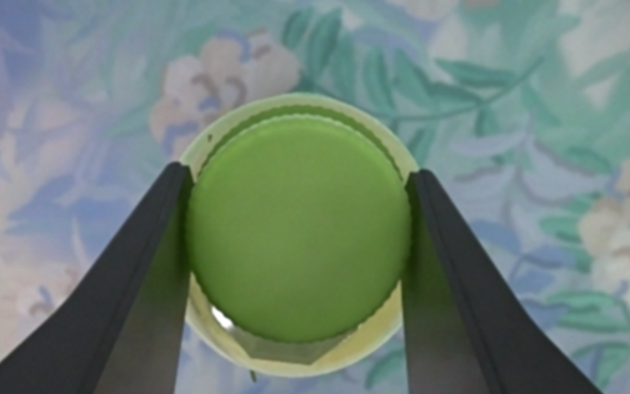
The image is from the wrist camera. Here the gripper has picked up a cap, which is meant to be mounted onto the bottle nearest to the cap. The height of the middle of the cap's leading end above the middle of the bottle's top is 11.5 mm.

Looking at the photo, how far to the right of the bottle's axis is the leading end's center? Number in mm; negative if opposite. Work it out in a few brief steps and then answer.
Leading end at (298, 214), bottle at (288, 292)
Gap along the axis ≈ 11.5 mm
Pushed straight on, it lands at (299, 204)
Its miss has a component of 9.7 px to the right
Scale that way ≈ 5.97 px/mm
Offset = 9.7 / 5.97 = 1.6 mm
So: 1.6

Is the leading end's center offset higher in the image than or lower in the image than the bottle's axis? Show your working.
Leading end at (298, 214), bottle at (288, 292)
Gap along the axis ≈ 11.5 mm
Pushed straight on, it lands at (299, 204)
Its miss has a component of 87.2 px toward the top of the picture
Scale that way ≈ 5.87 px/mm
Offset = 87.2 / 5.87 = 14.9 mm
So: higher

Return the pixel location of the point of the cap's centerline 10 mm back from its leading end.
(298, 225)

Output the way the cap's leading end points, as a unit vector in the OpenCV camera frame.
[0.05, -0.18, 0.98]
